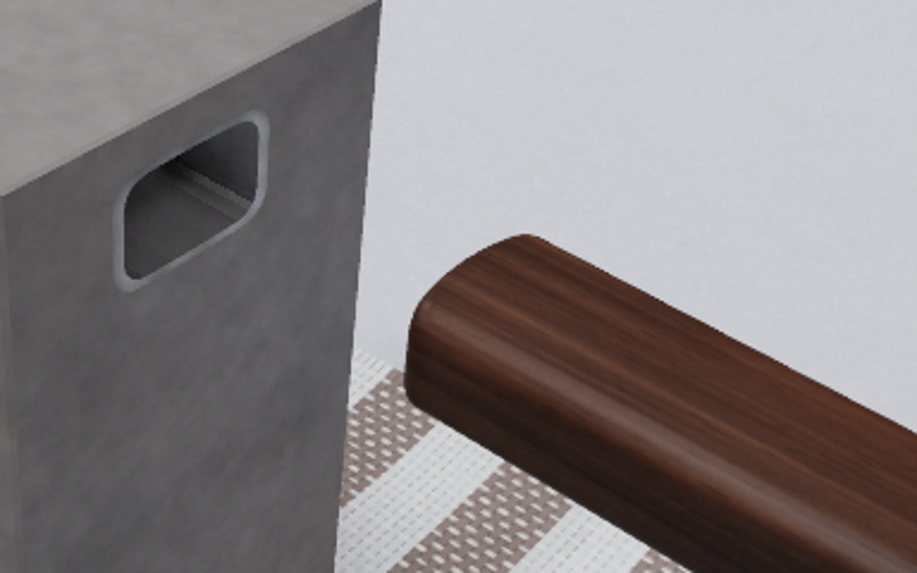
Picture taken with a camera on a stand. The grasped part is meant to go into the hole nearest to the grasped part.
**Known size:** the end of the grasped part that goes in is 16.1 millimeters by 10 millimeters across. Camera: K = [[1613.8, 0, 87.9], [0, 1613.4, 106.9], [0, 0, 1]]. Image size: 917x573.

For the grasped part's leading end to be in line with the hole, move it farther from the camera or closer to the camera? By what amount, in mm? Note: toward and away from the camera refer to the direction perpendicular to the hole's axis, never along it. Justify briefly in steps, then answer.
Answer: Leading end at (450, 305), hole at (193, 198)
Gap along the axis ≈ 28.3 mm
Pushed straight in, it lands at (189, 163)
Its miss has a component of 20.4 px closer to the camera
Scale that way ≈ 6.37 px/mm
Offset = 20.4 / 6.37 = 3.2 mm
Answer: Farther, 3.2 mm
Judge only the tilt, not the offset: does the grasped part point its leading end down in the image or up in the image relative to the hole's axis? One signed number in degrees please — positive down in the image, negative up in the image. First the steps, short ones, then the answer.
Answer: Leading end at (450, 305)
30 mm back along its center line: (820, 512)
If it were straight, that would be at (823, 507)
The difference has a component of 6.0 px down in the image
At about 15.09 px/mm, that's 6.0 / 15.09 = 0.4 mm
Its tail end leans asin(0.4 / 30) = 1° that way, so its leading end points up in the image
Answer: -1
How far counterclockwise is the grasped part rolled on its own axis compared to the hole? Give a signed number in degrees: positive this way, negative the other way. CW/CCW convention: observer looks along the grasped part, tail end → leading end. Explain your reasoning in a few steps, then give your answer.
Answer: Across its leading end, its midline runs from (444, 353) to (456, 254)
Matched to the hole, that would run from (444, 353) to (457, 254)
So it's rolled about 1° counterclockwise
Answer: 1
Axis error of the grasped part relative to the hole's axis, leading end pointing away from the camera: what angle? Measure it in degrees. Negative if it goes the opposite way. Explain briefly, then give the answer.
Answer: Leading end at (450, 305)
30 mm back along its center line: (820, 512)
If it were straight, that would be at (823, 507)
The difference has a component of 0.1 px farther from the camera
At about 3.5 px/mm, that's 0.1 / 3.5 = 0.0 mm
Its tail end leans asin(0.0 / 30) = 0° that way
Answer: 0
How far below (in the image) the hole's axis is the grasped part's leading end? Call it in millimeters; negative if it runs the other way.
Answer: -2.6
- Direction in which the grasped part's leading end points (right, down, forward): [-0.67, -0.38, 0.63]
